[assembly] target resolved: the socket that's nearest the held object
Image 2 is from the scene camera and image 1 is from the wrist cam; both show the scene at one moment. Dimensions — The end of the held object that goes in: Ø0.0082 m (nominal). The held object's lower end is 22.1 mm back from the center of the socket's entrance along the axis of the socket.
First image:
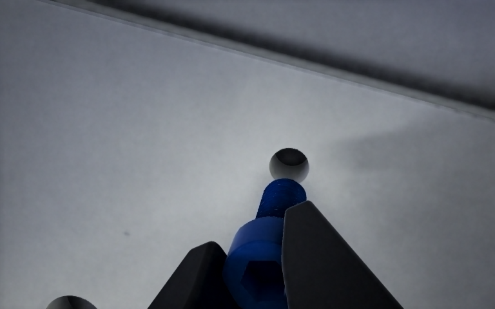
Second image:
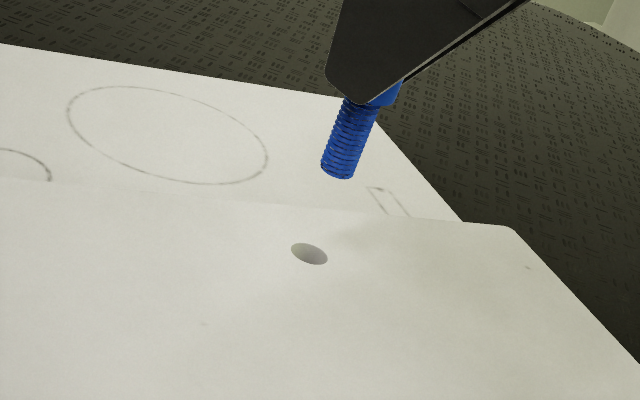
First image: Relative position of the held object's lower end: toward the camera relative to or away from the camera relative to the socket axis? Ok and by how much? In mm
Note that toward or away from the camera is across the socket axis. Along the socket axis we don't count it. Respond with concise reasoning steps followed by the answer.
The first image: leading end at (285, 196), socket at (289, 167)
The second image: leading end at (336, 169), socket at (309, 253)
Let g be the gap along the axis, d the offset away from the first image's camera, and s the offset to the right in the first image
s ≈ 0.1 mm
In the first image it looks 5.7 mm out along the axis: 0.33 g + 0.94 d = 5.7
In the second image it looks 20.0 mm out along the axis: 0.88 g - 0.38 d + 0.3 s = 20.0
Solving: g = 22.0 mm, d = -1.7 mm
=> toward, 1.7 mm
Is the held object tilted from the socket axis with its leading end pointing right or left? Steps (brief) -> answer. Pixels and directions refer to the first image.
Leading end at (285, 196)
20 mm back along its center line: (272, 251)
If it were straight, that would be at (277, 245)
The difference has a component of 3.6 px left
At about 6.4 px/mm, that's 3.6 / 6.4 = 0.6 mm
Its tail end leans asin(0.6 / 20) = 2° that way, so its leading end points right
=> right
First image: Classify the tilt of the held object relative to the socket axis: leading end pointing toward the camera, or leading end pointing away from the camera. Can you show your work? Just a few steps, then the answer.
If it were straight, the held object would be seen about 22° from end-on
It's seen about 26° from end-on
Its tail end leans 26 - 22 = 4° away from the camera, so its leading end points toward the camera
=> toward
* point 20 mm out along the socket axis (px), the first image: (283, 200)
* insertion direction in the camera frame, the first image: [0.12, -0.30, 0.94]
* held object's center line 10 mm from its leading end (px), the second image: (350, 131)
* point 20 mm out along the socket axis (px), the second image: (336, 180)
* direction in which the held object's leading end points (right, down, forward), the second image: [-0.31, 0.81, 0.49]
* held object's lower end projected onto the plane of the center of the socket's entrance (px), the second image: (306, 249)
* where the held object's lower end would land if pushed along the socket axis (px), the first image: (290, 160)
